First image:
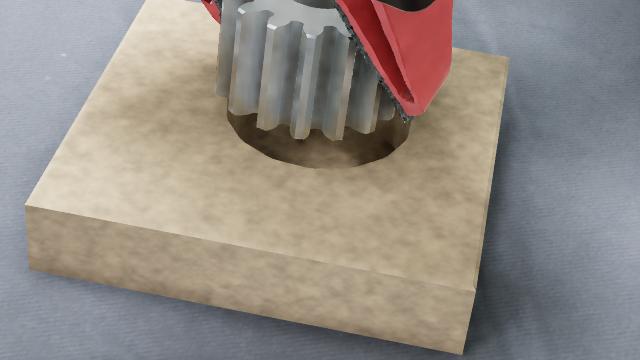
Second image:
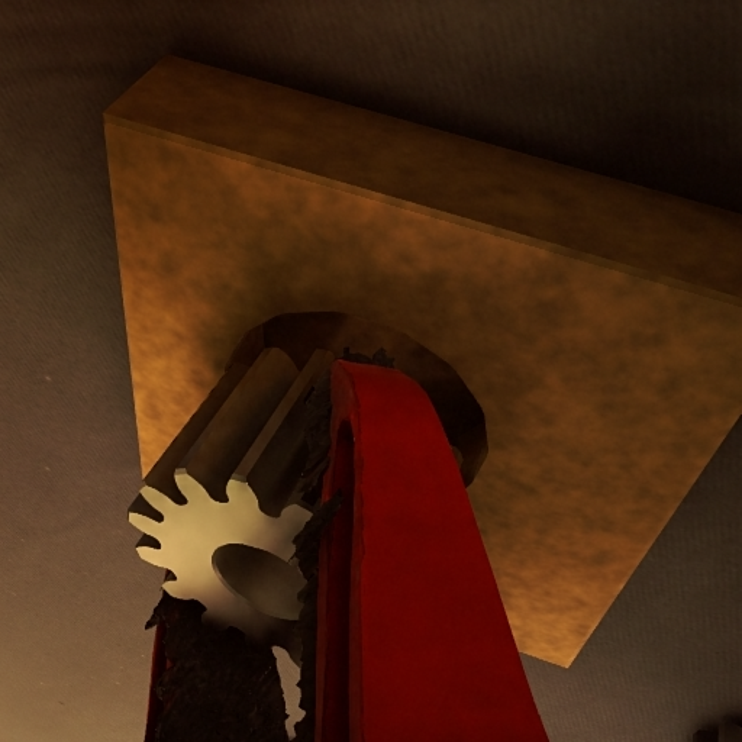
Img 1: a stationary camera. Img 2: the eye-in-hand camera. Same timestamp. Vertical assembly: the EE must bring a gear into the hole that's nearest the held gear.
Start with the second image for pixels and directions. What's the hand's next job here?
Tilt the gear's back end 4.6 degrees right, pivoting on its leading end. Move the gear 4 mm towards the camera. Then guide it straight in.
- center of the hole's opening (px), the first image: (319, 111)
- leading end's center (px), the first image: (306, 91)
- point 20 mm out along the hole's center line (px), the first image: (326, 37)
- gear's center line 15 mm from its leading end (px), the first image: (314, 33)
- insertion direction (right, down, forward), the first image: [-0.09, 0.78, 0.62]
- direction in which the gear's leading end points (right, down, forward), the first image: [-0.12, 0.82, 0.55]
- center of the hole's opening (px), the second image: (352, 419)
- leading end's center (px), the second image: (337, 452)
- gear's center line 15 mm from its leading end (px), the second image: (295, 525)
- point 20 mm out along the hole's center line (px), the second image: (307, 520)
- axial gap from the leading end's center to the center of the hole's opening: 4 mm
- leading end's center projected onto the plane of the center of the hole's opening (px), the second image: (346, 432)
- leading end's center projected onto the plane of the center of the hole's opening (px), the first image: (304, 107)
